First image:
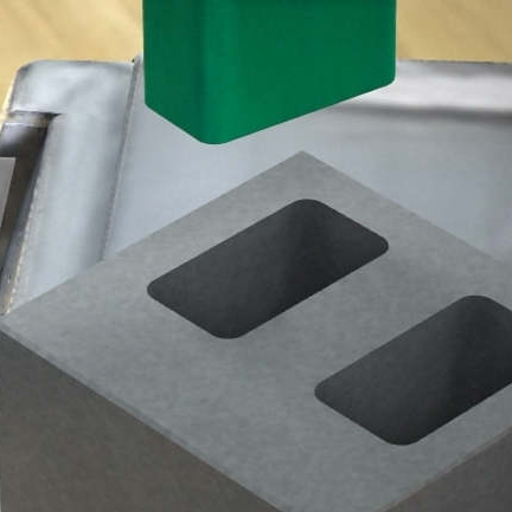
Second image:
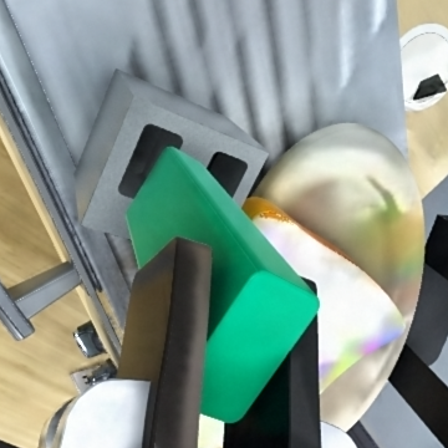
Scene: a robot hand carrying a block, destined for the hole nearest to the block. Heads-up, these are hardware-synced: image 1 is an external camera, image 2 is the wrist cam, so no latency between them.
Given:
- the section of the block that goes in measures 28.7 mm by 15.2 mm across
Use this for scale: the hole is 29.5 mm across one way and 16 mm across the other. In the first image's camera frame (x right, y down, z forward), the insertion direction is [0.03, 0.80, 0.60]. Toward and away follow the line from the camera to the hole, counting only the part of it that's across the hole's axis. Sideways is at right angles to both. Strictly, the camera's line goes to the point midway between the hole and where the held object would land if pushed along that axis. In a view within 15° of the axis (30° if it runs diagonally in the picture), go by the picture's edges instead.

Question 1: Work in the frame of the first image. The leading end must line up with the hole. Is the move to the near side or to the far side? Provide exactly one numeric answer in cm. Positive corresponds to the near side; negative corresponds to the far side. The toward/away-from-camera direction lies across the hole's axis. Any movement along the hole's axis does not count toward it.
0.00

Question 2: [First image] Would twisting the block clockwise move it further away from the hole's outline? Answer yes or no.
Yes

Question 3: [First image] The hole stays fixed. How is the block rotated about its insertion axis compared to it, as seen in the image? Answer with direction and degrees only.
clockwise 8 degrees

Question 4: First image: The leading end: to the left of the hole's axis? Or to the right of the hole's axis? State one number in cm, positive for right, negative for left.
+0.02
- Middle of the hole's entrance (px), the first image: (268,267)
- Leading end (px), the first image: (270,91)
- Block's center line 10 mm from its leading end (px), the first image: (270,17)
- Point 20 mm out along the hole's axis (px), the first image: (268,133)
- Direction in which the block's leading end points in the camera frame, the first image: [0.03, 0.85, 0.53]
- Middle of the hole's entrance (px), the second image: (150,165)
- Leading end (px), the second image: (164,191)
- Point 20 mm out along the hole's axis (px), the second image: (160,184)
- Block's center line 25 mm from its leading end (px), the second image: (178,218)
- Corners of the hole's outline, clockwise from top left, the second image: (146,121), (185,137), (154,205), (115,193)
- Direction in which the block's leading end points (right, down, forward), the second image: [-0.25, -0.35, 0.90]
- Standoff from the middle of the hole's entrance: 2.61 cm
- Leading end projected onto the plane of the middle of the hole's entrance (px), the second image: (150,165)
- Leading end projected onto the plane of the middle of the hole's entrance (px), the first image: (269,267)

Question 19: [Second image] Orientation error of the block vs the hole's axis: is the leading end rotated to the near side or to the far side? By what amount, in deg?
Far side, 5 deg

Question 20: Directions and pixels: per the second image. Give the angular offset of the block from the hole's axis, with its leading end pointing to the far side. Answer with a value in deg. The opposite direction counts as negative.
+5
